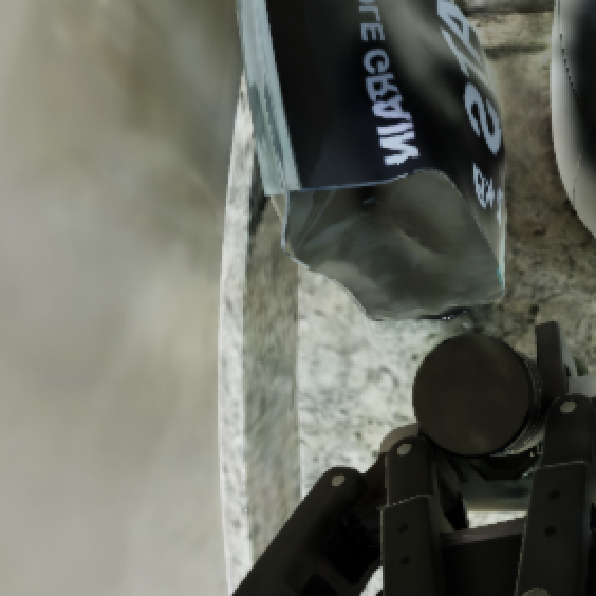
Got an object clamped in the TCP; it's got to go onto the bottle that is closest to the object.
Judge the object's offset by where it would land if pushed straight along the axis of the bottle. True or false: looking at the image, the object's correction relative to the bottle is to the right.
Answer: False

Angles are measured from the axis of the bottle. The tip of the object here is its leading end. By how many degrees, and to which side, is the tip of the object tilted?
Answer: 10° to the right

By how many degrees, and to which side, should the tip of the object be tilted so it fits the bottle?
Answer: 10° to the left

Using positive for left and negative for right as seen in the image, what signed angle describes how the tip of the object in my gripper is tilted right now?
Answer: -10°

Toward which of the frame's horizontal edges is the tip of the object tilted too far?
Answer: Toward the bottom edge

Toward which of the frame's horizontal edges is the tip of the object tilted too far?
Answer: Toward the bottom edge

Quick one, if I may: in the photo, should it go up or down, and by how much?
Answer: Down, 13.0 mm
